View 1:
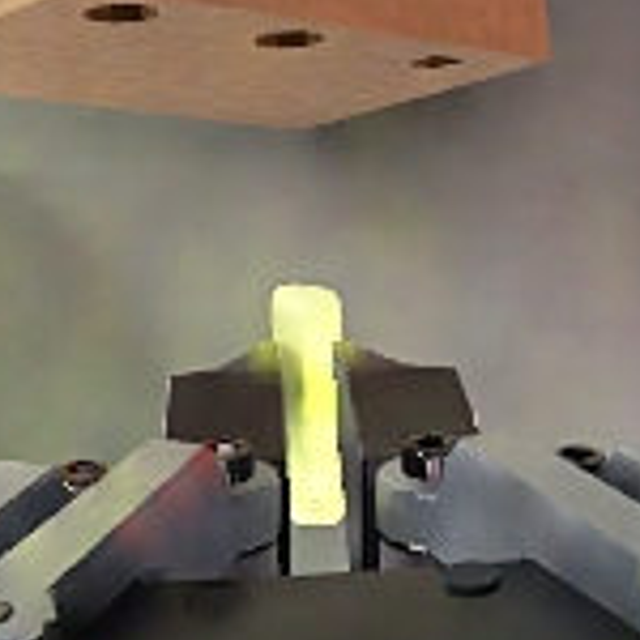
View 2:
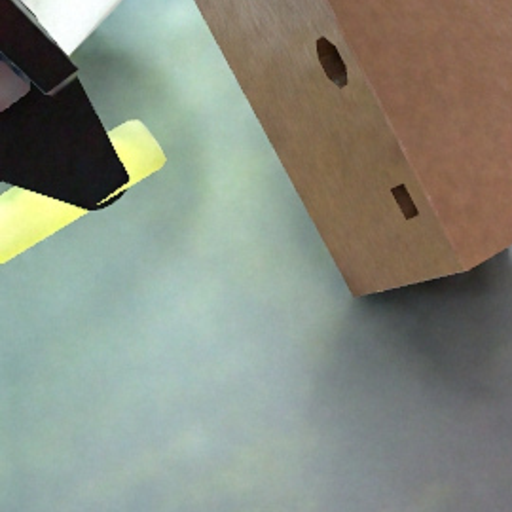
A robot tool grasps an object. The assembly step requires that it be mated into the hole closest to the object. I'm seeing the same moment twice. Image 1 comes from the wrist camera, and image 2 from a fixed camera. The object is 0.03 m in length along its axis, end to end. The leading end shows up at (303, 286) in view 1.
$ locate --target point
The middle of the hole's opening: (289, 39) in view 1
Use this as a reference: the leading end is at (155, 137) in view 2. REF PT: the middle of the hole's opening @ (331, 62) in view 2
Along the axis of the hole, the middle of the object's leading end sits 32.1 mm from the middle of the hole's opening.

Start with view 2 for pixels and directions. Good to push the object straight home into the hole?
No. Tilt the object's rear end 7.8° up in the image and 8.6° closer to the camera, pivoting on its leading end. Then guide it straight in.
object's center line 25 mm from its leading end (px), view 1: (309, 481)
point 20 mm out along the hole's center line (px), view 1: (297, 192)
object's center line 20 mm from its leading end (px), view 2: (35, 209)
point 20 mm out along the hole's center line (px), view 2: (225, 107)
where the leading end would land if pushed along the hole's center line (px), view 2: (332, 62)
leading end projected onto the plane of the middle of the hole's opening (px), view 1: (290, 39)
